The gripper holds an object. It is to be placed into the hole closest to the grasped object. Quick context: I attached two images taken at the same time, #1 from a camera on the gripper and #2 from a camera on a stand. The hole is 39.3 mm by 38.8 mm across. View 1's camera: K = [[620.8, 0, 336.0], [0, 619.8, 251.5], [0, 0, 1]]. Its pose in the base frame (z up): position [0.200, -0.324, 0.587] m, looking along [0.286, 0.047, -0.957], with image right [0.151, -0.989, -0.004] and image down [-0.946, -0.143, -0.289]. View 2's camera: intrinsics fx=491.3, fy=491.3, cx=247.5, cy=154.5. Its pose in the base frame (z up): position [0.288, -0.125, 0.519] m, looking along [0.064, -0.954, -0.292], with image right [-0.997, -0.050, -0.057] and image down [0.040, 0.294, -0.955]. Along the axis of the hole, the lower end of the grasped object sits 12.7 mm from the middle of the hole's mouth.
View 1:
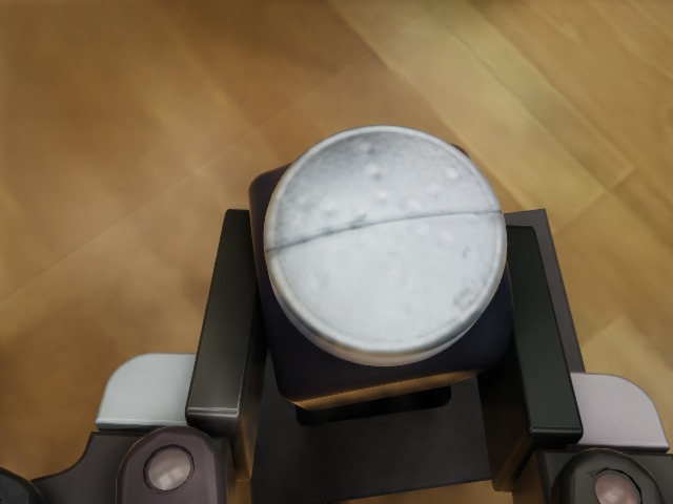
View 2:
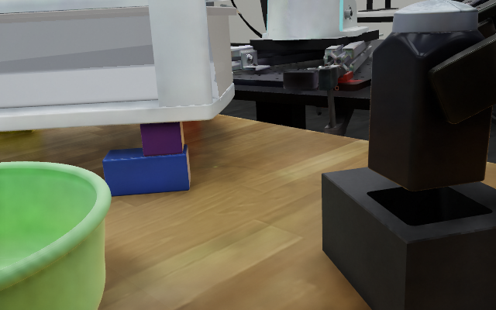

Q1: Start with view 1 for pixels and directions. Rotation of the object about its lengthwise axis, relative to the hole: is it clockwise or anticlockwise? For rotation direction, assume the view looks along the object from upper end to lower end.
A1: Anticlockwise

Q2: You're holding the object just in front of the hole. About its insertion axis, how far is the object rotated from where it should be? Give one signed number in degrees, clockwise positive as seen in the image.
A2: -3°

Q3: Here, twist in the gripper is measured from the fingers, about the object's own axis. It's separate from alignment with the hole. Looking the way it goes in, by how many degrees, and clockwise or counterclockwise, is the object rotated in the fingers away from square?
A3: It's rotated 13° counterclockwise away from square.

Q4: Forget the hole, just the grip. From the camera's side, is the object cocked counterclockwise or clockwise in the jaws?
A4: counterclockwise

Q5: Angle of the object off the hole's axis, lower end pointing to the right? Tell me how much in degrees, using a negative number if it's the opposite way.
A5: -1

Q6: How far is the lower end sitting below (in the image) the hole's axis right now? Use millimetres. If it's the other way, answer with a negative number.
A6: -1.6

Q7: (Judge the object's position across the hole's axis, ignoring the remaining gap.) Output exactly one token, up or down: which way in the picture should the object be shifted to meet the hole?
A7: down

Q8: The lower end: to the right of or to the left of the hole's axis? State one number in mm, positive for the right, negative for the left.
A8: 0.5

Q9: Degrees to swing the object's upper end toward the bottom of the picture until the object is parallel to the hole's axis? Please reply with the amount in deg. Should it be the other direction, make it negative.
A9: -1
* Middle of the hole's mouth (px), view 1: (361, 336)
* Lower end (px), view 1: (365, 320)
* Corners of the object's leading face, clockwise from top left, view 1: (276, 260), (424, 235), (458, 384), (301, 413)
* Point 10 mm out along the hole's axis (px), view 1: (362, 329)
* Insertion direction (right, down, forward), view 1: [0.00, 0.29, 0.96]
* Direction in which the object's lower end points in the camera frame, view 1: [-0.02, 0.27, 0.96]
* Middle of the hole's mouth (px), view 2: (425, 201)
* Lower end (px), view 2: (423, 173)
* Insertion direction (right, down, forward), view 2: [0.06, 0.95, 0.29]
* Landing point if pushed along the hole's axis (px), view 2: (421, 201)
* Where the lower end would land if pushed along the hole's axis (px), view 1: (363, 329)

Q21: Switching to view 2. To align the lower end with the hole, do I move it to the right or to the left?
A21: Right

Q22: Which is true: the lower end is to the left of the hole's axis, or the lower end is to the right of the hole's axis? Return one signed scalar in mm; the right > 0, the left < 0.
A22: -1.7
